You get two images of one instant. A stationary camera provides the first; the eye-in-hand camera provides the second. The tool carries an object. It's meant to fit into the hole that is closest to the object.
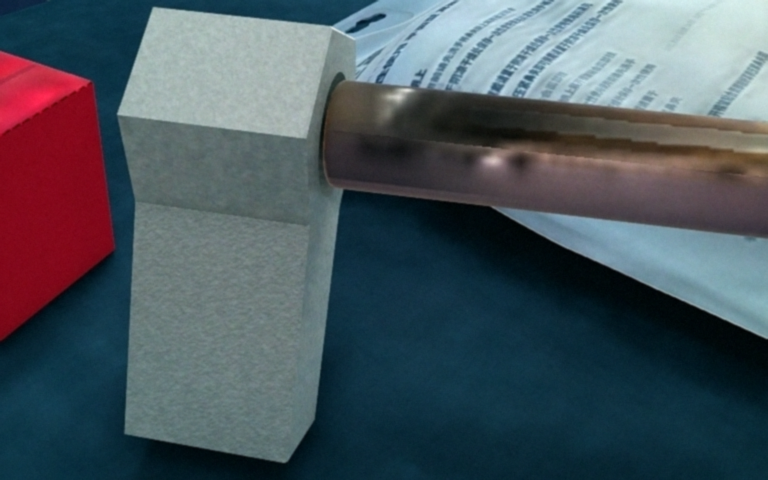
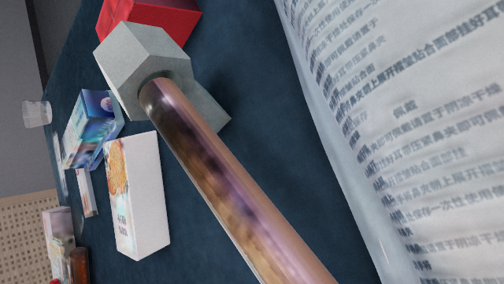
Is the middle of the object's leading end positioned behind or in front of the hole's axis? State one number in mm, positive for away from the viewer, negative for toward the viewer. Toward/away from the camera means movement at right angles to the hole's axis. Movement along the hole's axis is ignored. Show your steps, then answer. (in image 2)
Image 2: leading end at [157, 93], hole at [160, 90]
Image 1: leading end at [334, 133], hole at [334, 135]
Let g be the gap along the axis, d the offset away from image 2's camera, and s the offset to the right in image 2
s ≈ -2.5 mm
In image 2 it looks 0.4 mm out along the axis: 0.69 g + 0.73 d + 0.01 s = 0.4
In image 1 it looks -0.1 mm out along the axis: 0.98 g - 0.05 d + 0.2 s = -0.1
Solving: g = 0.4 mm, d = 0.2 mm
Final answer: 0.2

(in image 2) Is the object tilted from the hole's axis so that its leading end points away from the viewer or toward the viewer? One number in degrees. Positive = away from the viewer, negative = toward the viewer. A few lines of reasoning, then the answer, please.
If it were straight, the object would be seen about 43° from end-on
It's seen about 43° from end-on
Its tail end leans 43 - 43 = 0°
Final answer: 0

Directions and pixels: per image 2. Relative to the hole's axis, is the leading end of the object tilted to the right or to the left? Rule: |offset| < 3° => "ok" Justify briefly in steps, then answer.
Leading end at [157, 93]
50 mm back along its center line: [198, 148]
If it were straight, that would be at [199, 148]
The difference has a component of 0.3 px to the left
At about 1.95 px/mm, that's 0.3 / 1.95 = 0.2 mm
Its tail end leans asin(0.2 / 50) = 0° that way
Final answer: ok
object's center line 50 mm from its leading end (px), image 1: [560, 158]
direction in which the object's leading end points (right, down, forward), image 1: [-0.98, -0.12, 0.13]
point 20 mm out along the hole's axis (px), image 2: [176, 110]
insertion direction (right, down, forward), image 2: [-0.58, -0.65, 0.48]
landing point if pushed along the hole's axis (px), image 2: [157, 93]
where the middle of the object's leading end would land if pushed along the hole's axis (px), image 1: [332, 133]
